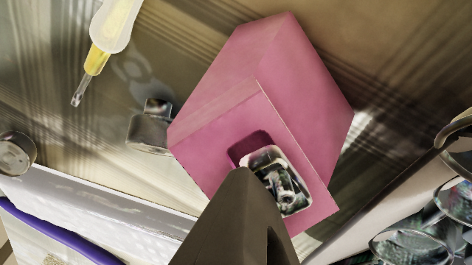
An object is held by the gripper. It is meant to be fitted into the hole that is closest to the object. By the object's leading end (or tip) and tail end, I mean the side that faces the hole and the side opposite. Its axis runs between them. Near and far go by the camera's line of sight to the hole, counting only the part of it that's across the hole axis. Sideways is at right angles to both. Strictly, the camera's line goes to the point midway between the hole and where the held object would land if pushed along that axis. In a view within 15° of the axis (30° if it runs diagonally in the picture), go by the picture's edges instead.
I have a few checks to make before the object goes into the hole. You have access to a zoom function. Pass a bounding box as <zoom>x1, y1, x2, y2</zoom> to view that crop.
<zoom>180, 70, 330, 220</zoom>
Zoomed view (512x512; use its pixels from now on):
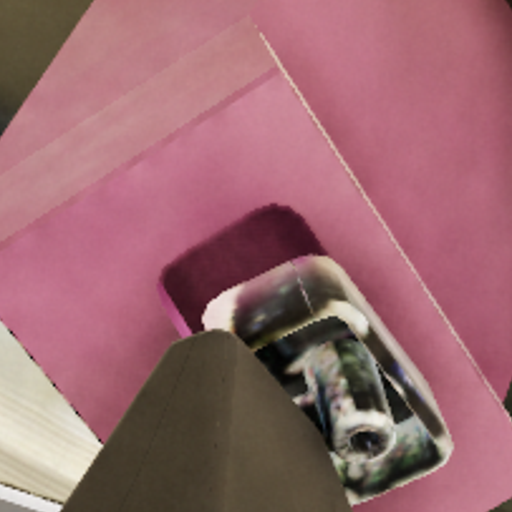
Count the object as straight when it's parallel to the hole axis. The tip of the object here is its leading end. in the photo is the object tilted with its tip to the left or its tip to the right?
right
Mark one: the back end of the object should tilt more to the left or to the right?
right
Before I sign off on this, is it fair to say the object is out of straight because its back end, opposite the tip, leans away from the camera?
Yes
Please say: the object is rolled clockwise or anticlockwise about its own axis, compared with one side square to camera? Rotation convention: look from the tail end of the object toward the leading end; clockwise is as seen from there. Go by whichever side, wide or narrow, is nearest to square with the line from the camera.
anticlockwise
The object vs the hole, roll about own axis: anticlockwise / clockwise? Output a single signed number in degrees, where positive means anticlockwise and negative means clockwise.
0
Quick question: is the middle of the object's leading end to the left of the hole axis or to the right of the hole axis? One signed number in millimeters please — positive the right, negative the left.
2.2
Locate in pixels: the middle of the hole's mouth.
x=278, y=332
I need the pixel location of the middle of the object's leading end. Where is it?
x=317, y=349
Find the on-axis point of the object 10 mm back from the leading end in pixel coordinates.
x=340, y=446
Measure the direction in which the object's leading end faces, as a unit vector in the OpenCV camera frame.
[-0.10, -0.60, 0.80]
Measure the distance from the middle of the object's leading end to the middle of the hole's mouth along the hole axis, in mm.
4.1
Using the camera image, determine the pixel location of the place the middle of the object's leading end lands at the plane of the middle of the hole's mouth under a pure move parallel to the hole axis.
x=306, y=323
